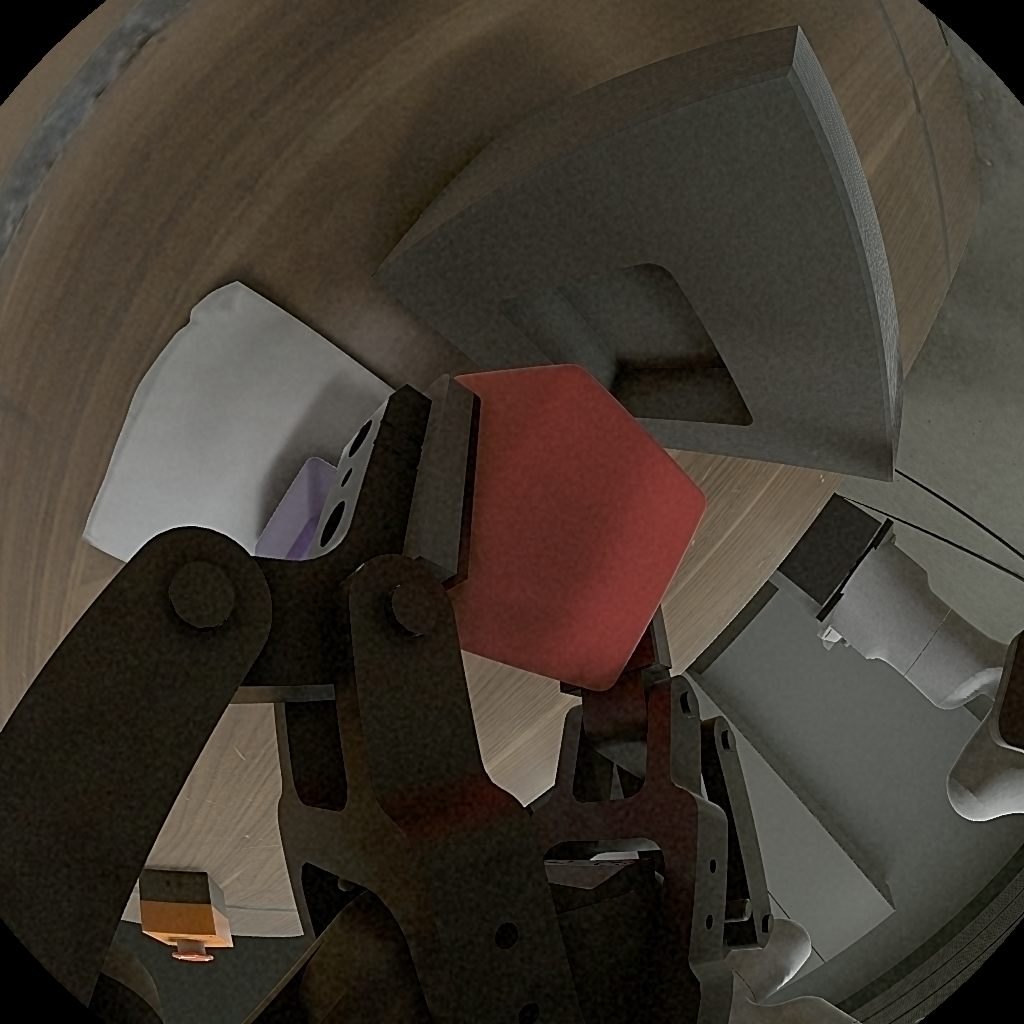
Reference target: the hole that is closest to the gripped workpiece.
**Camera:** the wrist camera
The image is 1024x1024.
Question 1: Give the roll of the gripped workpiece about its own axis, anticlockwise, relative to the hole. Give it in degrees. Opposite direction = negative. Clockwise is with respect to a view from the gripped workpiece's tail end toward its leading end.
4.5

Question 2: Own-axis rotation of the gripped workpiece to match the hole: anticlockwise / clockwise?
Clockwise

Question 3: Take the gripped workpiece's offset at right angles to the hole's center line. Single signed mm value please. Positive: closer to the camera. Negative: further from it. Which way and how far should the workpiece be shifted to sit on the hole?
-1.9

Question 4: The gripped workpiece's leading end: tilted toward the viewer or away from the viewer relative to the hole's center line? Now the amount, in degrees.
3.7 deg toward

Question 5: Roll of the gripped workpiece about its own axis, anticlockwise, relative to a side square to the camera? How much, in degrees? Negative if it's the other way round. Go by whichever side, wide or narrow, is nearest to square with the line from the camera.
-36.0

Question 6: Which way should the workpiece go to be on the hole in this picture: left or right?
right

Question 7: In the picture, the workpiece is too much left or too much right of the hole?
Too much left

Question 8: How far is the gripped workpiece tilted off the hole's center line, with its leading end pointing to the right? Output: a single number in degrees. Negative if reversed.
1.9

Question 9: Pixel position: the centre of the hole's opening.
(625, 359)

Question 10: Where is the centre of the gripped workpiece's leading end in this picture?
(579, 428)

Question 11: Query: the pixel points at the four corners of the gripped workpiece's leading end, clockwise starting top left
(454, 371), (580, 355), (713, 497), (579, 466)

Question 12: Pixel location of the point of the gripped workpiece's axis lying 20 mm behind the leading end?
(529, 519)

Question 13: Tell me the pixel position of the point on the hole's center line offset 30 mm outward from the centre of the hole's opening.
(566, 481)

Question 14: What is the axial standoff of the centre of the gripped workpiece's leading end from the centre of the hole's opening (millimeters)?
19.8

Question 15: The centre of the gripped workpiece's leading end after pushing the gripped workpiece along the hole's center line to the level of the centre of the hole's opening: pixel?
(618, 350)
